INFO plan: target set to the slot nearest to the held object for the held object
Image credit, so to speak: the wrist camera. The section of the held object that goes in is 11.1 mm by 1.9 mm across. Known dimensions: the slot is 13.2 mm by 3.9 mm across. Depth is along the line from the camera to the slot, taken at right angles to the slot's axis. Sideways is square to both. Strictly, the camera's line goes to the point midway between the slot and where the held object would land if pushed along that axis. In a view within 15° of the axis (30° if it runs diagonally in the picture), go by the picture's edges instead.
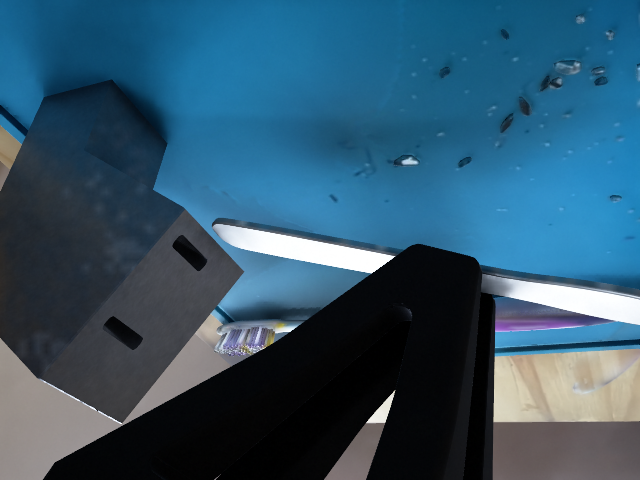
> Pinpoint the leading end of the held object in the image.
[216, 230]

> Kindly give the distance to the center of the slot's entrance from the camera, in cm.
17.4 cm

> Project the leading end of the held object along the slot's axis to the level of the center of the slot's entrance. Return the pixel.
[207, 225]

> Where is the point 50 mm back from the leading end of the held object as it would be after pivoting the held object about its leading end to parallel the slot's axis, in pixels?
[365, 317]

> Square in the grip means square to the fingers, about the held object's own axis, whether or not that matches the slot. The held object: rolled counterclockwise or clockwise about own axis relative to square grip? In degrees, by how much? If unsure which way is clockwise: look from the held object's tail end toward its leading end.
Clockwise, 1°

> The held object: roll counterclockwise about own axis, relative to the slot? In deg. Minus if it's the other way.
-4

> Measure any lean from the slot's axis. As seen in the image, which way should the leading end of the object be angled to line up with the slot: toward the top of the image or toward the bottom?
top

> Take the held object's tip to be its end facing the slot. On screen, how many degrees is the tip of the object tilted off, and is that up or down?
14°, down
